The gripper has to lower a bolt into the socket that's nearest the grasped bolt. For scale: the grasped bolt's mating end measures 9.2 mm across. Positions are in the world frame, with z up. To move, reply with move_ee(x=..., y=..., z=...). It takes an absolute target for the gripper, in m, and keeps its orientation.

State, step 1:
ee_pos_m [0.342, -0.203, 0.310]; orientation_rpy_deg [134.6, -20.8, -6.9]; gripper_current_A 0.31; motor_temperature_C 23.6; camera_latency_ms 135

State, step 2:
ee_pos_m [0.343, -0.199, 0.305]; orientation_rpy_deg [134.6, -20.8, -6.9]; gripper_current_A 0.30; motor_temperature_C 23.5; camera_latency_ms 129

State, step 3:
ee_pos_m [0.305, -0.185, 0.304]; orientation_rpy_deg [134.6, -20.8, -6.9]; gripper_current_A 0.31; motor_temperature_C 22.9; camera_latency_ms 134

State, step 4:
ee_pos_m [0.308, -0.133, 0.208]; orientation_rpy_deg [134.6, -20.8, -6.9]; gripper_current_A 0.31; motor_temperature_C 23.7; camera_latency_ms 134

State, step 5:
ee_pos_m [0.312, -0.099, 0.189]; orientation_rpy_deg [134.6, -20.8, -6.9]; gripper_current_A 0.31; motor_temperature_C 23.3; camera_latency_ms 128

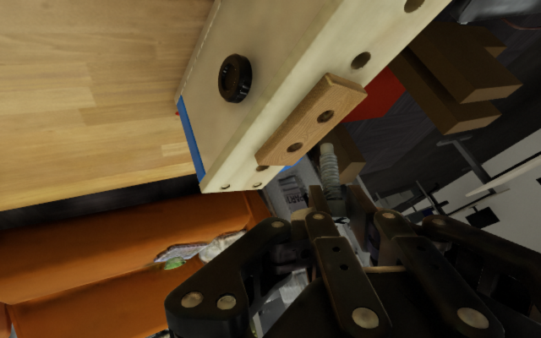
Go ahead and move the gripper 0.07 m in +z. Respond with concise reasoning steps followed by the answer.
Now at [0.312, -0.099, 0.189]
Move by [0.000, 0.000, 0.070]
x: 0.312 + 0.000 = 0.312
y: -0.099 + 0.000 = -0.099
z: 0.189 + 0.070 = 0.259
=> move_ee(x=0.312, y=-0.099, z=0.259)
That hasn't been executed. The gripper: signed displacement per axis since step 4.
[0.004, 0.034, -0.019]
